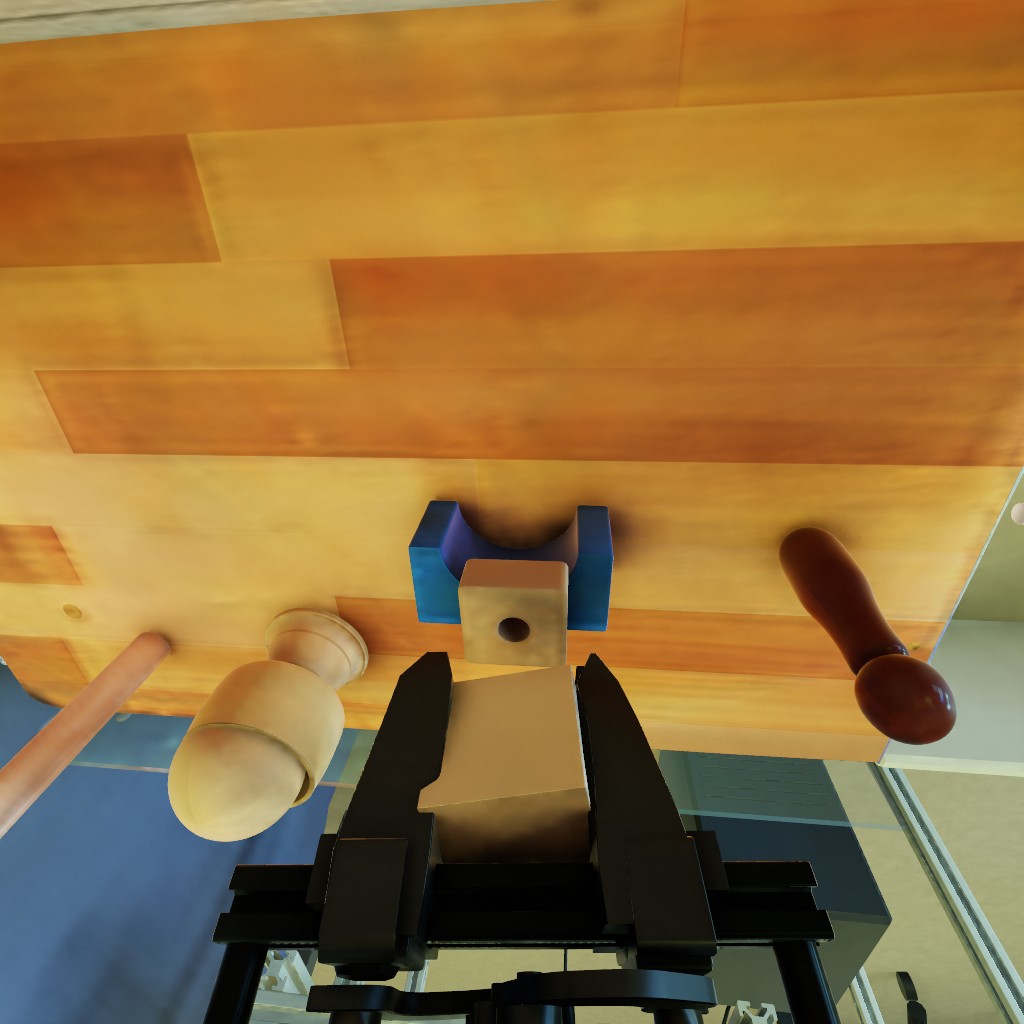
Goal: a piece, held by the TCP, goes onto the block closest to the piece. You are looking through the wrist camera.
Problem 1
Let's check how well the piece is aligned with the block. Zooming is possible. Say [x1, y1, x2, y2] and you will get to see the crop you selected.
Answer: [320, 510, 700, 890]
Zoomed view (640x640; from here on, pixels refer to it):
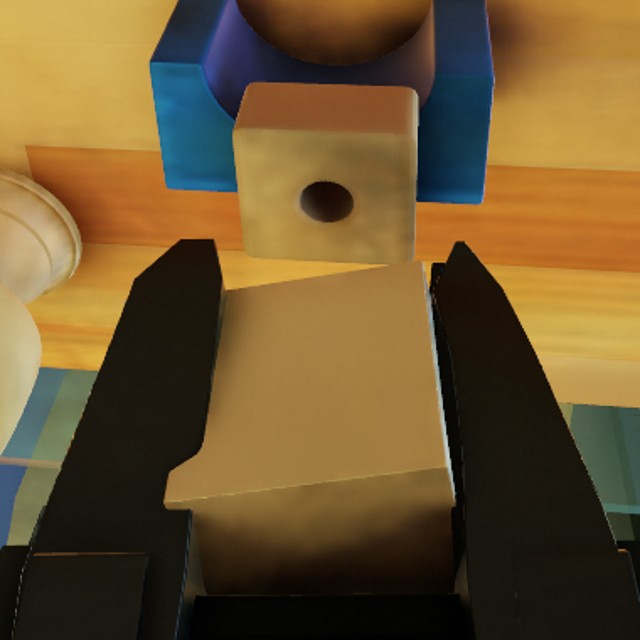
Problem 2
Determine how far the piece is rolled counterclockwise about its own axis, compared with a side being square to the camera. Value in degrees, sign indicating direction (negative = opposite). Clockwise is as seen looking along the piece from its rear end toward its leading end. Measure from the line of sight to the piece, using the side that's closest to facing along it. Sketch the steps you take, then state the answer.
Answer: Across its leading end, its midline runs from [227, 368] to [439, 337]
Square to the camera, that would run from [223, 352] to [440, 353]
So it's rolled about 12° counterclockwise
Final answer: 12
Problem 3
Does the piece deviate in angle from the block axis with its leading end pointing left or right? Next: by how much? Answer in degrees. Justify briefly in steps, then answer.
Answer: Leading end at [332, 353]
20 mm back along its center line: [332, 492]
If it were straight, that would be at [316, 495]
The difference has a component of 15.3 px right
At about 8.58 px/mm, that's 15.3 / 8.58 = 1.8 mm
Its rear end leans asin(1.8 / 20) = 5° that way, so its leading end points left
Final answer: left, 5°
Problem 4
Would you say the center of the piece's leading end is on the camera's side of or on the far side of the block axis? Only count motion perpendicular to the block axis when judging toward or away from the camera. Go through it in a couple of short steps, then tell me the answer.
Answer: Leading end at [332, 353], block at [325, 202]
Gap along the axis ≈ 31.2 mm
Pushed straight on, it lands at [349, 195]
Its miss has a component of 9.9 px towards the camera
Scale that way ≈ 4.51 px/mm
Offset = 9.9 / 4.51 = 2.2 mm
Final answer: camera's side
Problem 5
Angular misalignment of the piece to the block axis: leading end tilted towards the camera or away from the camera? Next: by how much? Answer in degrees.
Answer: away, 3°
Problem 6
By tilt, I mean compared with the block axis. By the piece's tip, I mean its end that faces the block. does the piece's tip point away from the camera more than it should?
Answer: yes
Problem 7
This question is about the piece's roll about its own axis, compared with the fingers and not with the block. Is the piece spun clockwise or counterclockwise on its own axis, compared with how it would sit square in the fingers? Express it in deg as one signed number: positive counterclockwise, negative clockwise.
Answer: 11
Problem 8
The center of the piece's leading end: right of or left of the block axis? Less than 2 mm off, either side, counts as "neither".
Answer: right
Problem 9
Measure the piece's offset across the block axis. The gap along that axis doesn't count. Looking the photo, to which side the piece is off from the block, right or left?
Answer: Right
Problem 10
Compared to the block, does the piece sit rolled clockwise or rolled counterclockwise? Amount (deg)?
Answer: counterclockwise, 10°
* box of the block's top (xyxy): [229, 129, 418, 270]
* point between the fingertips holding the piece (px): [328, 284]
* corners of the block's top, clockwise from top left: [229, 129], [418, 136], [414, 270], [242, 261]
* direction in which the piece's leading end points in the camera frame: [0.01, -0.47, 0.88]
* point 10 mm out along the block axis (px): [319, 246]
